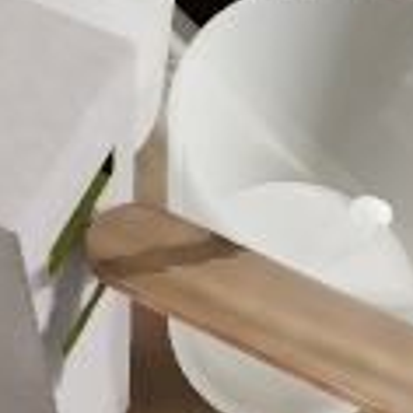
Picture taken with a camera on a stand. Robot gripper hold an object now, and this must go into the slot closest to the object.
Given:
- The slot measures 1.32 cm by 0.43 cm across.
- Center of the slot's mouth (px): [83, 209]
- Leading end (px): [91, 224]
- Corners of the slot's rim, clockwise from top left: [112, 148], [112, 173], [54, 271], [50, 250]
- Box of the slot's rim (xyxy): [50, 148, 112, 271]
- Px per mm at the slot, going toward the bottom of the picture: 10.0
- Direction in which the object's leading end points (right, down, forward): [-0.89, -0.43, 0.14]
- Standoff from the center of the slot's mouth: 1 mm
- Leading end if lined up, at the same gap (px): [89, 212]
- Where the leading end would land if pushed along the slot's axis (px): [85, 222]
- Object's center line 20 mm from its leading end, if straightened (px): [271, 299]
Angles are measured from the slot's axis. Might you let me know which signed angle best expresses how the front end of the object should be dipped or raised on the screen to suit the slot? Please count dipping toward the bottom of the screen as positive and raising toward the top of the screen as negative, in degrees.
+3°
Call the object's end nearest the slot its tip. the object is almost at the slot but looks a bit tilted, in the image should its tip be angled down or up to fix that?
its tip should be angled down.
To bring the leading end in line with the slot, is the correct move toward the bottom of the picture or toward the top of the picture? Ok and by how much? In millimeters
1 mm up
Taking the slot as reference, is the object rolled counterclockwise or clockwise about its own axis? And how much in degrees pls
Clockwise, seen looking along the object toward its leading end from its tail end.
8° clockwise
